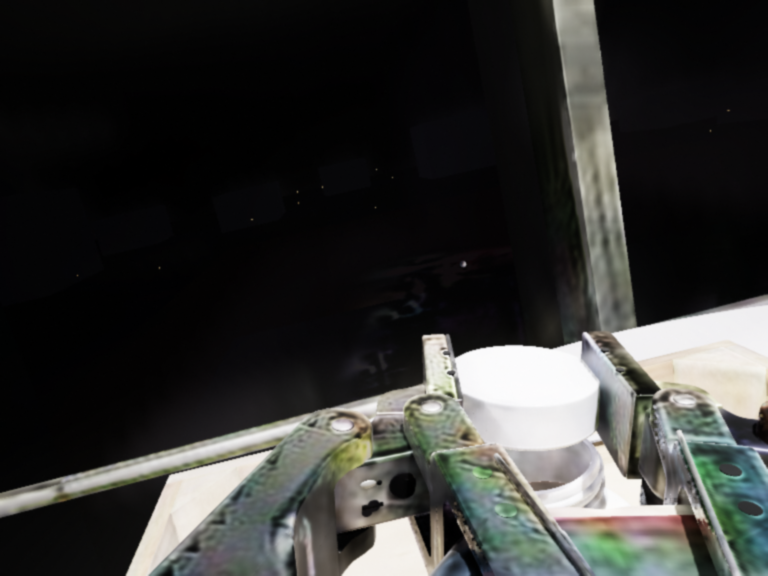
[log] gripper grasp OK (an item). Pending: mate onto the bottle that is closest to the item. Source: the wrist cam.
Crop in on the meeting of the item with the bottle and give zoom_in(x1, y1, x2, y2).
zoom_in(390, 306, 660, 576)
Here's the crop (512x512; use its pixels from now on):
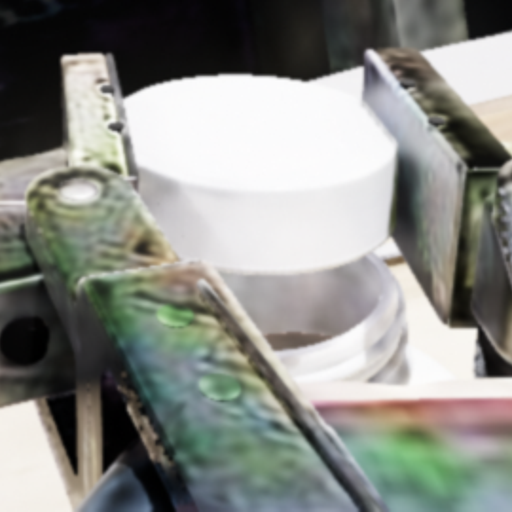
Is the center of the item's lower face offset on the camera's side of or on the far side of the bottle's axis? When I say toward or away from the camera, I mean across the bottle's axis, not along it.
Camera's side
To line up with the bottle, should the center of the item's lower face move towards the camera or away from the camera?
Away
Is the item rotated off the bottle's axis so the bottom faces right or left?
Left
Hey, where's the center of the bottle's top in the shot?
[269, 286]
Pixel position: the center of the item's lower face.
[246, 202]
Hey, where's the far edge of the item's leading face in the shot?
[237, 143]
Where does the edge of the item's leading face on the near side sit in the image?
[258, 275]
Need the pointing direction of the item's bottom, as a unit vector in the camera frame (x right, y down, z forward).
[0.04, 0.97, 0.26]
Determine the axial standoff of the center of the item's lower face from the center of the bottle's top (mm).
15.4 mm
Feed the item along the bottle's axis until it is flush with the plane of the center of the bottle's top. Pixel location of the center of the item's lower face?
[262, 299]
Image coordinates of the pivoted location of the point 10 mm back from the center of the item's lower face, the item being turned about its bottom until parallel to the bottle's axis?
[235, 136]
